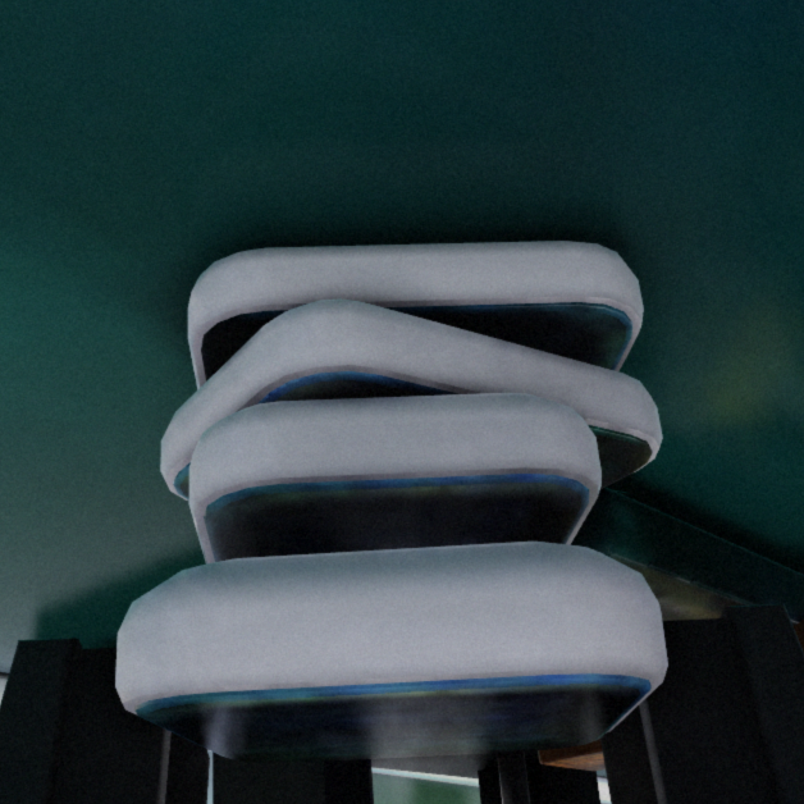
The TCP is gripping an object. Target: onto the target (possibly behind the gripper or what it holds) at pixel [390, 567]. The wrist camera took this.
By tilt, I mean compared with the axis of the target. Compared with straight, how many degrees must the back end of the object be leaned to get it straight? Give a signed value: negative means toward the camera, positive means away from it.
-4°
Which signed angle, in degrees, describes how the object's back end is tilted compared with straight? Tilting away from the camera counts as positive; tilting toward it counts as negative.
+4°
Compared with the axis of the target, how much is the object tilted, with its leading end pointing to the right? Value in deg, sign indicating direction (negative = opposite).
1
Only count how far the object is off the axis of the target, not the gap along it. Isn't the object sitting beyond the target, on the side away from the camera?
No
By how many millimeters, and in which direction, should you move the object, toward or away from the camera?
19.5 mm away from the camera
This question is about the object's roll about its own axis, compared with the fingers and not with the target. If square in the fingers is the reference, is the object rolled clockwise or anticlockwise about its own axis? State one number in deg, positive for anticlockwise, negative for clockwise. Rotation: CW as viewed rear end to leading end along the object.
3
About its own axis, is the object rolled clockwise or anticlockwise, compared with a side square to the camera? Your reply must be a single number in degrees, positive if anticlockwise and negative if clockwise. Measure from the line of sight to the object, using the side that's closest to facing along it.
2
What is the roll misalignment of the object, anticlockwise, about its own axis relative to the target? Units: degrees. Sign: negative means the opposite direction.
6
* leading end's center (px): [395, 599]
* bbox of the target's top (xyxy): [194, 475, 602, 632]
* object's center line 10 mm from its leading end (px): [402, 722]
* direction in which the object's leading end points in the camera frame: [-0.04, -0.93, 0.37]
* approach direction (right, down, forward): [-0.06, -0.90, 0.43]
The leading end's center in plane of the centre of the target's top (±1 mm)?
no
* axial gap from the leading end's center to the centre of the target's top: 9.0 mm
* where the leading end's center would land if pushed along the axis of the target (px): [388, 498]
